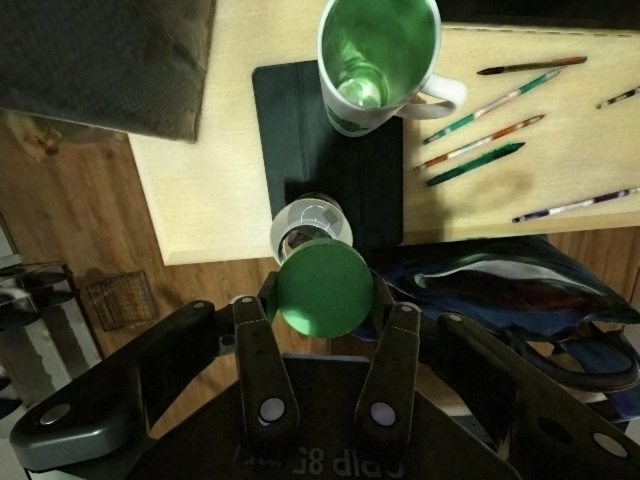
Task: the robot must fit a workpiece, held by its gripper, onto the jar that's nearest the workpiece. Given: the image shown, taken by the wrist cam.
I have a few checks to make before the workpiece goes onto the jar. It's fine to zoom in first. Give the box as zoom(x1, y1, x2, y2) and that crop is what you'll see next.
zoom(260, 210, 400, 350)
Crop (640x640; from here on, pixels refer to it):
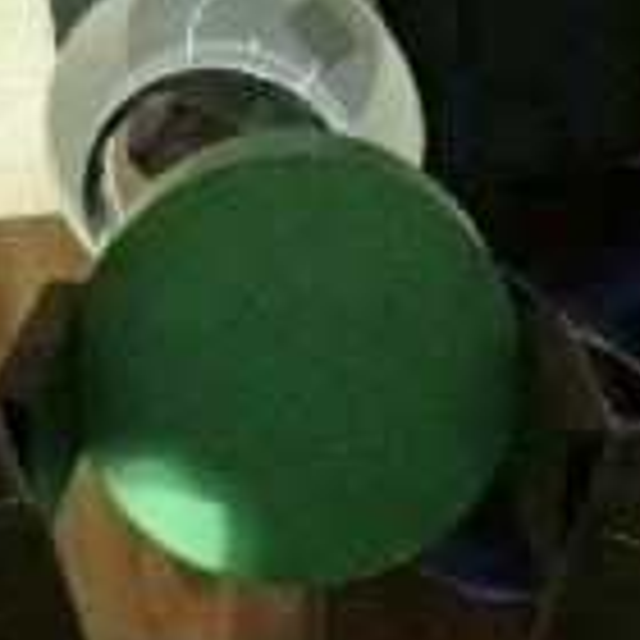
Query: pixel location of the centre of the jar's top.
[217, 199]
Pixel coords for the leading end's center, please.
[294, 331]
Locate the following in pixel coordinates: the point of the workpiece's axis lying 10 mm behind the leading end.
[294, 356]
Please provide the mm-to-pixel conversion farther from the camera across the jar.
5.3
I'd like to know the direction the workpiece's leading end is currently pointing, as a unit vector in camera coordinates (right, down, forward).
[0.01, -0.16, 0.99]
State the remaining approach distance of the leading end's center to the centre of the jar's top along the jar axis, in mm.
Unclear at this size: roughly 28 to 48 mm. A closer look would help.
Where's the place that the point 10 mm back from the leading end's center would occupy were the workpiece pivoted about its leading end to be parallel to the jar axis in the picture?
[293, 362]
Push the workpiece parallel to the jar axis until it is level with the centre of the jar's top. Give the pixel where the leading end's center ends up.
[296, 242]
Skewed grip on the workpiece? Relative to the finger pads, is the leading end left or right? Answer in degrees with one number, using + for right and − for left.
0
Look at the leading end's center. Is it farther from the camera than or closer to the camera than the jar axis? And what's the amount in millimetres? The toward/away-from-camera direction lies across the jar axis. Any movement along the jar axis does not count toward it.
6.1 mm farther
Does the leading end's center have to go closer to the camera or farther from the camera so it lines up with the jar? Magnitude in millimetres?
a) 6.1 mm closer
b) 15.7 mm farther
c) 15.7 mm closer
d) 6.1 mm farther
a
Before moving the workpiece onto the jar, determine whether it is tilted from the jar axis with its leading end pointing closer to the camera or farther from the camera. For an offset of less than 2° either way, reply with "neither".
Farther
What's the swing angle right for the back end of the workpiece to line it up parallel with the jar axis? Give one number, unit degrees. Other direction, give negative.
0
